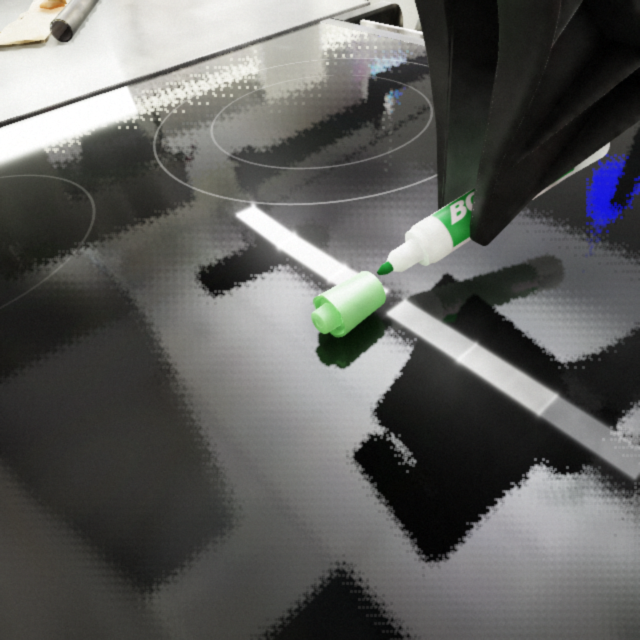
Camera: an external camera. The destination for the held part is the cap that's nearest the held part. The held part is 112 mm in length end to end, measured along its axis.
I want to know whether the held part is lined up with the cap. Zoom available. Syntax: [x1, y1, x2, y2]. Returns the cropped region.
[340, 220, 440, 320]
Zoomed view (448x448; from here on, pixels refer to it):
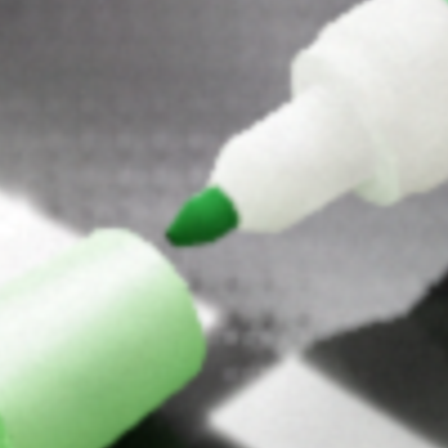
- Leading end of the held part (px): [170, 240]
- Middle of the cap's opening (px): [142, 305]
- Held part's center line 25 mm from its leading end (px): [396, 96]
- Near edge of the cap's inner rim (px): [179, 282]
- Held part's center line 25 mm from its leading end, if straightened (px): [361, 115]
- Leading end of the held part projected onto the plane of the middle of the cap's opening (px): [139, 261]
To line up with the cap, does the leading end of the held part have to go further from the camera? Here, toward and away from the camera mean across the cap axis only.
Yes
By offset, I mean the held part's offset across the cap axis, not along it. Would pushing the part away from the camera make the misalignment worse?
No
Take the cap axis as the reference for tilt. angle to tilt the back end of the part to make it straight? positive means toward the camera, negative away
-16°
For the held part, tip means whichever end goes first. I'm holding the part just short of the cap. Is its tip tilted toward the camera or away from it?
Away from the camera.
